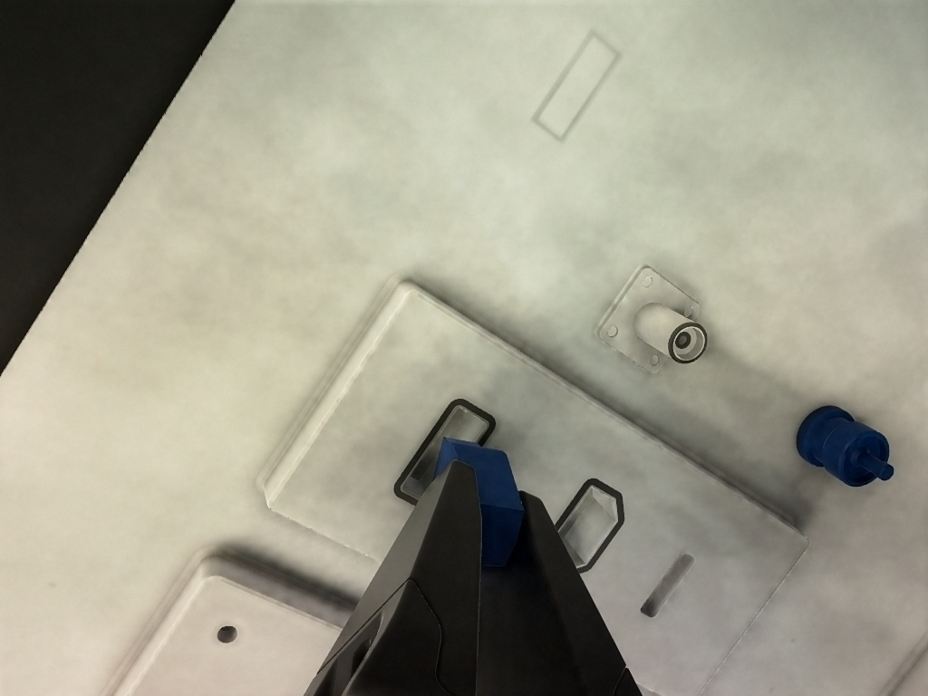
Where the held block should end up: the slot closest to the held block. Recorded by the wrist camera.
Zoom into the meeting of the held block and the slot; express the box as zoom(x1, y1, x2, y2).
zoom(270, 320, 590, 640)
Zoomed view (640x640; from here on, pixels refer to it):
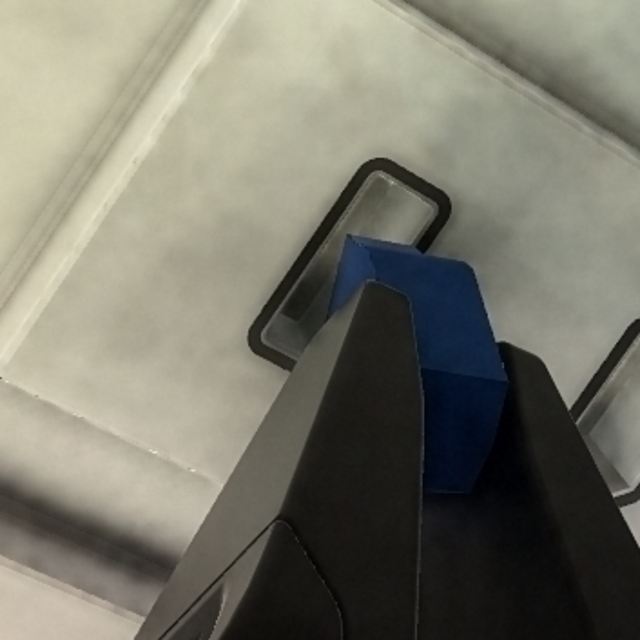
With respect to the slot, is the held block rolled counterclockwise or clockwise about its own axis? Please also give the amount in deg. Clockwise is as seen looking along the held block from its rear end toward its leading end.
Counterclockwise, 19 degrees
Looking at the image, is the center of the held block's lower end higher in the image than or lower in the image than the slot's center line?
Lower
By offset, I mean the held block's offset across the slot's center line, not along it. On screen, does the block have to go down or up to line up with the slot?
Up
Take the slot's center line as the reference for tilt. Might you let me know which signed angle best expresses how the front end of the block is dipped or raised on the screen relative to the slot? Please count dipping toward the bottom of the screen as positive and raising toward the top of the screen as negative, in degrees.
+9°
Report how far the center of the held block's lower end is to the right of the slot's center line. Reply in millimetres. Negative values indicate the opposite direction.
-2
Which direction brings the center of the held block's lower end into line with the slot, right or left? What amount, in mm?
Right, 2 mm
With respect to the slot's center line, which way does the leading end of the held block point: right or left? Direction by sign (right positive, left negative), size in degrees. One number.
1
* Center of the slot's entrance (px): (350, 272)
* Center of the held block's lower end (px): (357, 334)
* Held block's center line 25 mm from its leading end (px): (439, 428)
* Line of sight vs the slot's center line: 29 degrees
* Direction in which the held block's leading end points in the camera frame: [-0.27, -0.15, 0.95]
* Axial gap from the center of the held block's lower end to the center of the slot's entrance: 10 mm
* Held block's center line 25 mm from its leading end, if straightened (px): (443, 471)
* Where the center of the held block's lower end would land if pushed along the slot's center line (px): (329, 289)
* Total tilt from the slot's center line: 9 degrees
